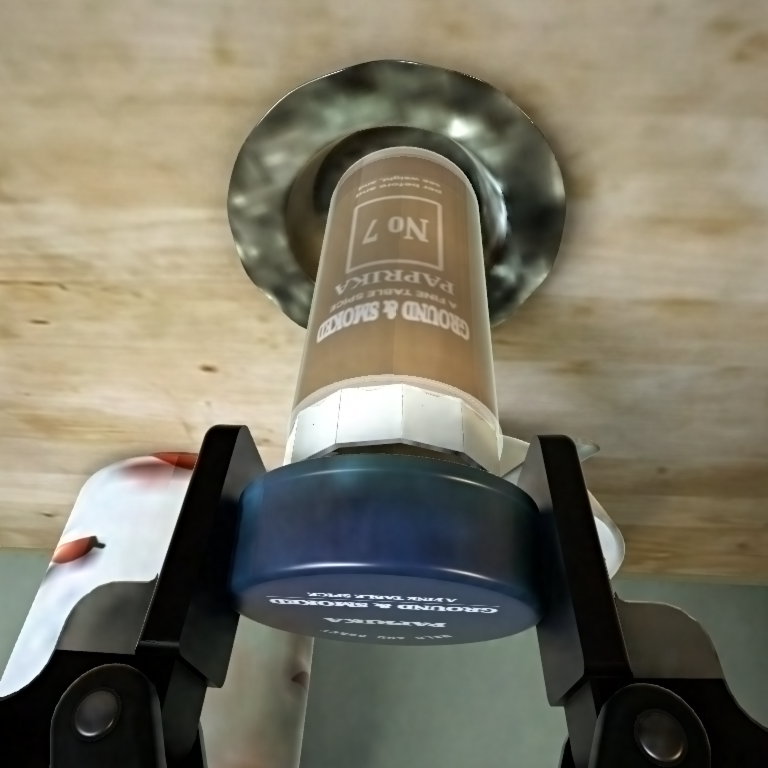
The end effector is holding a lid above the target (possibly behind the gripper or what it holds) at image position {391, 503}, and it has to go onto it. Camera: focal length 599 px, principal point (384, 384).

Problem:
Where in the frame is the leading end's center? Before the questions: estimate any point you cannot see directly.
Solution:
(388, 520)

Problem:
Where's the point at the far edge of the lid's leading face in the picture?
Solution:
(387, 564)

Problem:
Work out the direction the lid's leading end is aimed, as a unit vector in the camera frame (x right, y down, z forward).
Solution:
[0.05, -0.83, 0.55]

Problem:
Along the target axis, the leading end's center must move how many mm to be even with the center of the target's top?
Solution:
10.4 mm

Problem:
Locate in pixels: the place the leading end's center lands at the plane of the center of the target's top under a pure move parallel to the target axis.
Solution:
(390, 469)

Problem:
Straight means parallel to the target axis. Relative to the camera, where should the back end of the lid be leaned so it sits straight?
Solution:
Toward the camera

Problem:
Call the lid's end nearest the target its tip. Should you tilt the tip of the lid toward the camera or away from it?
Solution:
away

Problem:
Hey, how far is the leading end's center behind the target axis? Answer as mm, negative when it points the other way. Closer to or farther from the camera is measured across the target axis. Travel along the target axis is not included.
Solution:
-12.7

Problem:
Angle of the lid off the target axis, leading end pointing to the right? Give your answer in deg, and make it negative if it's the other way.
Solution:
0
